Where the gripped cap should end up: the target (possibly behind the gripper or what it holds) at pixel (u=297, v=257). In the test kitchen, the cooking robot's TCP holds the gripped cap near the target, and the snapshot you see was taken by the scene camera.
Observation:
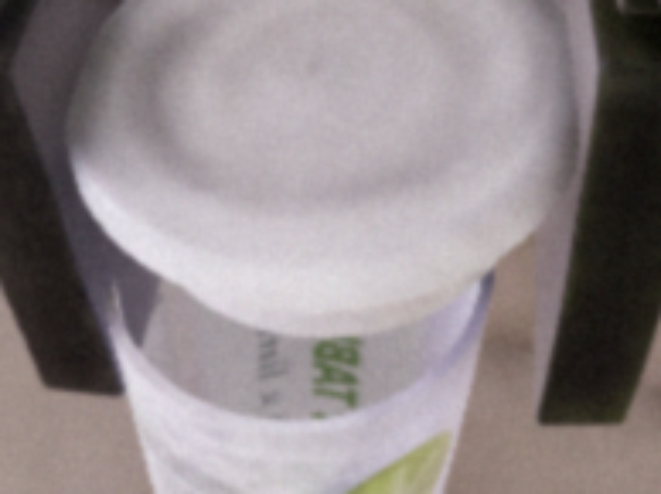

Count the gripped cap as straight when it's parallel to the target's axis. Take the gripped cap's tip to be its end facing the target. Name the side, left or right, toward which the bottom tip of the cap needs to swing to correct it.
left

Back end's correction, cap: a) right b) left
a
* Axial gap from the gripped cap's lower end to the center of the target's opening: 6 mm
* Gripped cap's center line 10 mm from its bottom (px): (325, 75)
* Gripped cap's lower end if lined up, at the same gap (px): (295, 203)
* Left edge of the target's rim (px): (113, 259)
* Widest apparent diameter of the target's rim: 367 px
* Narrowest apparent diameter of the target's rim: 295 px
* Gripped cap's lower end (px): (334, 179)
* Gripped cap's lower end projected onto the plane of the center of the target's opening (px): (334, 233)
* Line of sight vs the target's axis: 36°
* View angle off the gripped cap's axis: 43°

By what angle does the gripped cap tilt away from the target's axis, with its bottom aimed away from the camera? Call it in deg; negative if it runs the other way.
-3

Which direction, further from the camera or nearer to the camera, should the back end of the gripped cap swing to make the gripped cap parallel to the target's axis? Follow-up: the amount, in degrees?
Nearer, 3°
